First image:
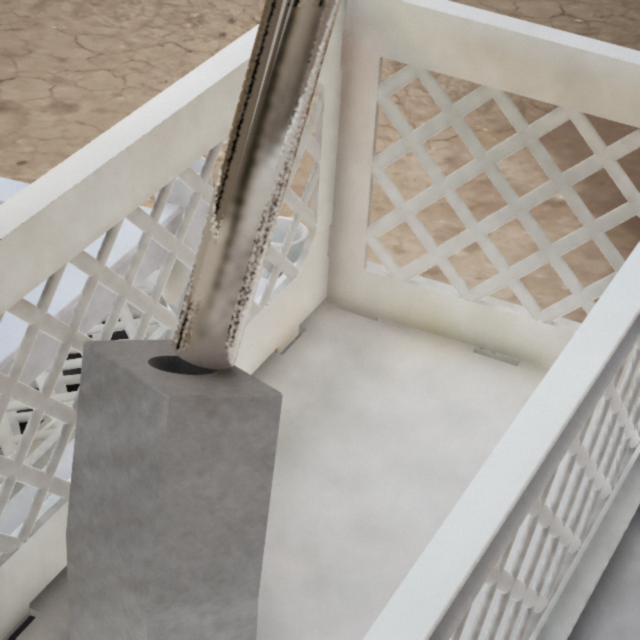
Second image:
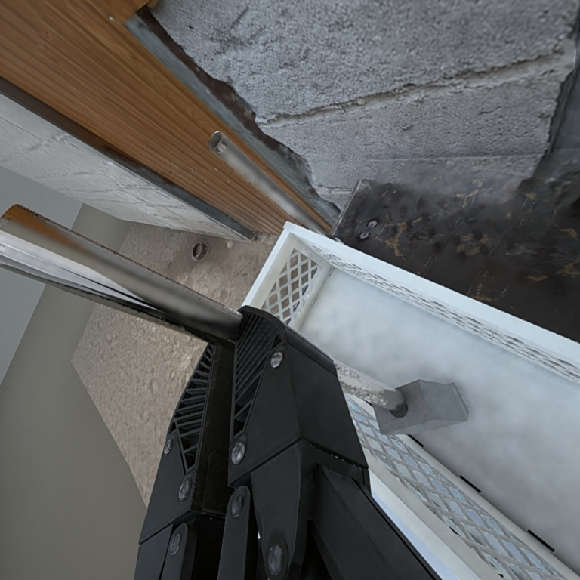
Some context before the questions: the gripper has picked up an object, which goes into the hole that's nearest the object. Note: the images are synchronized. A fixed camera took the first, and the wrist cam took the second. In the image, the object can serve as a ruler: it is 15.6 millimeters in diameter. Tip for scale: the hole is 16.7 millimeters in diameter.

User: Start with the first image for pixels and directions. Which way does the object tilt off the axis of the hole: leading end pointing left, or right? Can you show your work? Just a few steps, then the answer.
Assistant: Leading end at (203, 353)
50 mm back along its center line: (258, 157)
If it were straight, that would be at (226, 142)
The difference has a component of 33.2 px right
At about 4.43 px/mm, that's 33.2 / 4.43 = 7.5 mm
Its tail end leans asin(7.5 / 50) = 9° that way, so its leading end points left
Answer: left
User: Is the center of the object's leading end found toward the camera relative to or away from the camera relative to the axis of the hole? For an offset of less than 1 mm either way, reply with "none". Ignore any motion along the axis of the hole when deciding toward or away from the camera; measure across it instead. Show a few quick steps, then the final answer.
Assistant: The first image: leading end at (203, 353), hole at (183, 365)
The second image: leading end at (393, 399), hole at (397, 406)
Let g be the gap along the axis, d the offset away from the first image's camera, and s the offset to the right in the first image
s ≈ 4.4 mm
In the first image it looks 3.2 mm out along the axis: 0.97 g + 0.25 d = 3.2
In the second image it looks 2.5 mm out along the axis: 0.55 g + 0.82 d - 0.13 s = 2.5
Solving: g = 2.8 mm, d = 1.9 mm
Answer: away
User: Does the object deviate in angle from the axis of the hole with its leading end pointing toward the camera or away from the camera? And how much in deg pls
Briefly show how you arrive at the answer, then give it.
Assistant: If it were straight, the object would be seen about 76° from end-on
It's seen about 65° from end-on
Its tail end leans 76 - 65 = 11° toward the camera, so its leading end points away from the camera
Answer: away, 11°
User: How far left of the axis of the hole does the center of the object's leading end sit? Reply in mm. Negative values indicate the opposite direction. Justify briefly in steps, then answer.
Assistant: Leading end at (203, 353), hole at (183, 365)
Gap along the axis ≈ 2.9 mm
Pushed straight in, it lands at (202, 365)
Its miss has a component of 18.7 px right
Scale that way ≈ 4.27 px/mm
Offset = 18.7 / 4.27 = 4.4 mm
Answer: -4.4
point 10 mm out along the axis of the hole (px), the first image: (187, 323)
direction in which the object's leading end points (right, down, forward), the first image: [-0.27, 0.88, 0.38]
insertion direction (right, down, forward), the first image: [-0.12, 0.97, 0.22]
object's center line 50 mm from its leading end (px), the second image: (363, 386)
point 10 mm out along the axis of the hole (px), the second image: (390, 405)
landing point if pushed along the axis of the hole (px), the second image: (396, 400)
